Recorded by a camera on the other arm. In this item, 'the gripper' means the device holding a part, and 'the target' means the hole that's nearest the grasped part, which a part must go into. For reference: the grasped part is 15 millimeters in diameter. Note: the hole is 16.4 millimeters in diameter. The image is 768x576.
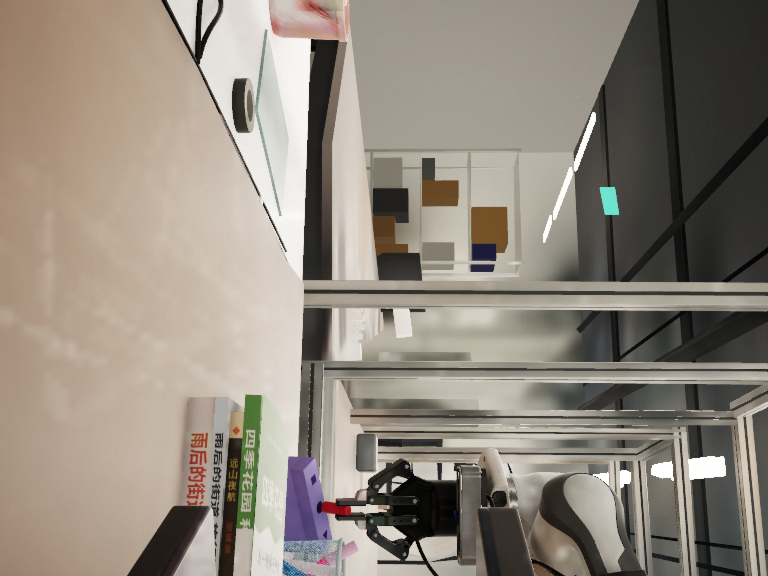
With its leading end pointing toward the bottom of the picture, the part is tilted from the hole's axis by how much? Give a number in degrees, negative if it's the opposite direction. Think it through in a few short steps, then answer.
Leading end at (324, 506)
30 mm back along its center line: (342, 509)
If it were straight, that would be at (343, 509)
The difference has a component of 0.5 px toward the bottom of the picture
At about 0.78 px/mm, that's 0.5 / 0.78 = 0.6 mm
Its back end leans asin(0.6 / 30) = 1° that way, so its leading end points toward the top of the picture
Answer: -1
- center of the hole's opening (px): (319, 507)
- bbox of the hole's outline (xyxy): [316, 501, 322, 513]
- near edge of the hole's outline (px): (316, 507)
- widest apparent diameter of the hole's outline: 13 px
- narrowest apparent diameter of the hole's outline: 6 px
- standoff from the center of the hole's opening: 5.6 mm
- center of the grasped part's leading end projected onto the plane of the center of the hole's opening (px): (320, 506)
